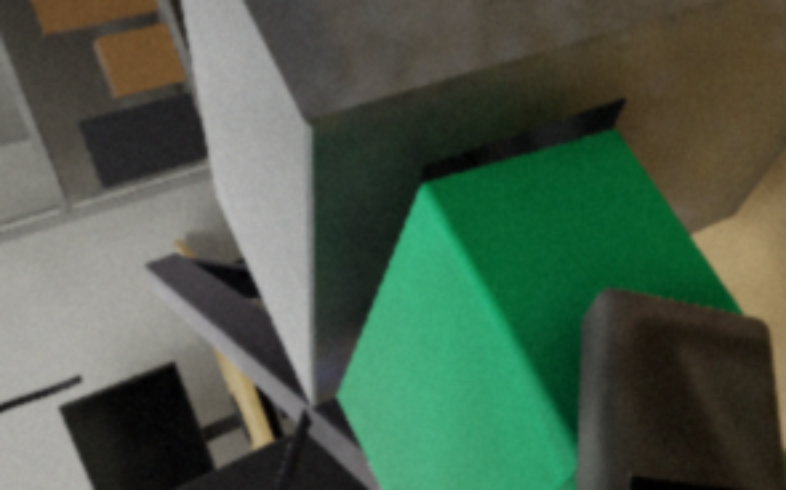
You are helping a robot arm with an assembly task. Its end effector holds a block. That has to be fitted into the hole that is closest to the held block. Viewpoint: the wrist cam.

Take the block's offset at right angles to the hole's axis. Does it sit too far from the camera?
No.
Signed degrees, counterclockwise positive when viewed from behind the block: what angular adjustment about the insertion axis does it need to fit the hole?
+9
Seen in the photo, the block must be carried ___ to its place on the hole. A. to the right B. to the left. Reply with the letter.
A
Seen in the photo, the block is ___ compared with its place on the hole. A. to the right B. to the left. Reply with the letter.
B
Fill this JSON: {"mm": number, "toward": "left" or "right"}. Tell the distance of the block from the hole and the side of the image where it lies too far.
{"mm": 7, "toward": "left"}
